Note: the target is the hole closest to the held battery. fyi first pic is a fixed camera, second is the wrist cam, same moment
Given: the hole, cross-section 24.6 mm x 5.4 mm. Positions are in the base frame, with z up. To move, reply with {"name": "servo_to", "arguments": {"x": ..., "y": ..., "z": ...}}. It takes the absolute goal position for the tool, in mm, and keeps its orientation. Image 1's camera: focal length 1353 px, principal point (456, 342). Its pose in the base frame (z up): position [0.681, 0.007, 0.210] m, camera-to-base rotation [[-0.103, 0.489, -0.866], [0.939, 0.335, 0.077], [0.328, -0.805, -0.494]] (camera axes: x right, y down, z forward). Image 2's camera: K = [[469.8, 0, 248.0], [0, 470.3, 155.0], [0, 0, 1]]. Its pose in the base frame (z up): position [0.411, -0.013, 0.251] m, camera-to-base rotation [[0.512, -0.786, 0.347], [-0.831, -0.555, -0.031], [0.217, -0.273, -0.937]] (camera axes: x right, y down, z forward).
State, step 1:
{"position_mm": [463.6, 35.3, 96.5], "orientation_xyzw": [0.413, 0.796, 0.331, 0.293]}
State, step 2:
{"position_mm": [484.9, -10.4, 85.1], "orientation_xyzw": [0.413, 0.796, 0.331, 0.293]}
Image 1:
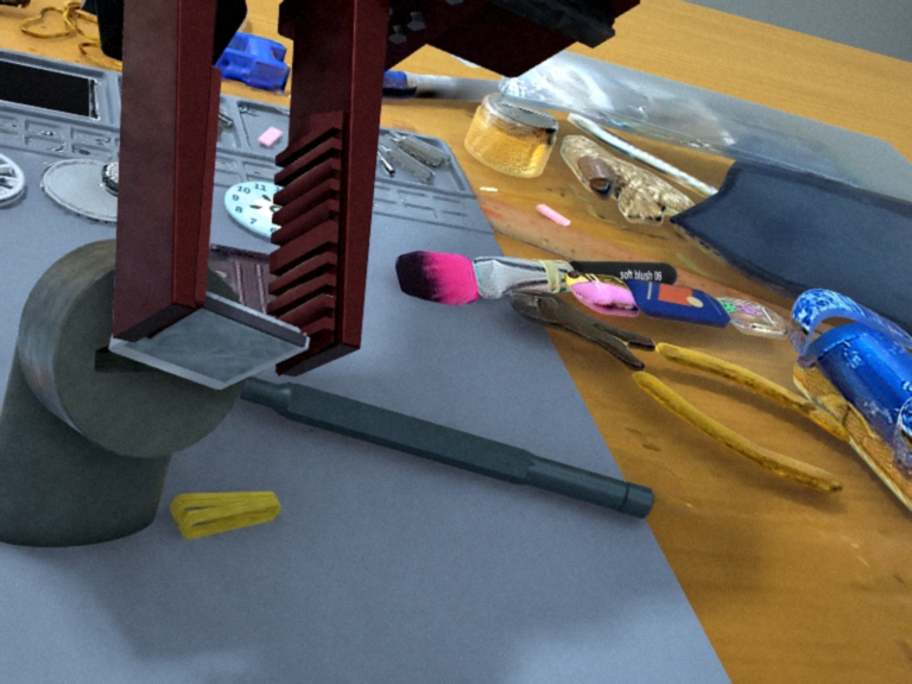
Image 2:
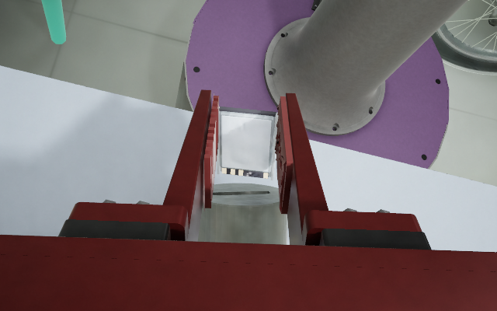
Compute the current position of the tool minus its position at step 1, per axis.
[21.3, -45.7, -11.4]
